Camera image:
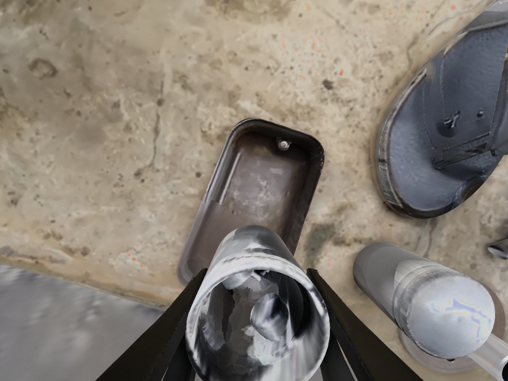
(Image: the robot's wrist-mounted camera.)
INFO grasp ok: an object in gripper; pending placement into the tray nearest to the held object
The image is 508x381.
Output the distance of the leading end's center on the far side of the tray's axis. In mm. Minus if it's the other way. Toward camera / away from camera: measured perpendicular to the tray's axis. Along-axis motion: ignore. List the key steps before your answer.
Leading end at (251, 260), tray at (249, 215)
Gap along the axis ≈ 22.3 mm
Pushed straight in, it lands at (251, 248)
Its miss has a component of 33.1 px farther from the camera
Scale that way ≈ 1.09 px/mm
Offset = 33.1 / 1.09 = 30.4 mm
So: +30.4

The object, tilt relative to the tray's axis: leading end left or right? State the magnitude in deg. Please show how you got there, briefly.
Leading end at (251, 260)
50 mm back along its center line: (246, 314)
If it were straight, that would be at (246, 314)
The difference has a component of 0.4 px left
At about 2.19 px/mm, that's 0.4 / 2.19 = 0.2 mm
Its rear end leans asin(0.2 / 50) = 0° that way
So: 0°

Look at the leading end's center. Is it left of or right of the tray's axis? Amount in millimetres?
Right, 5.8 mm

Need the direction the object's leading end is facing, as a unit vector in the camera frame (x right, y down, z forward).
[0.02, -0.06, 1.00]

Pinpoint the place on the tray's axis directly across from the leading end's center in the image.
(248, 221)

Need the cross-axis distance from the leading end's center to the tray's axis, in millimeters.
30.8 mm
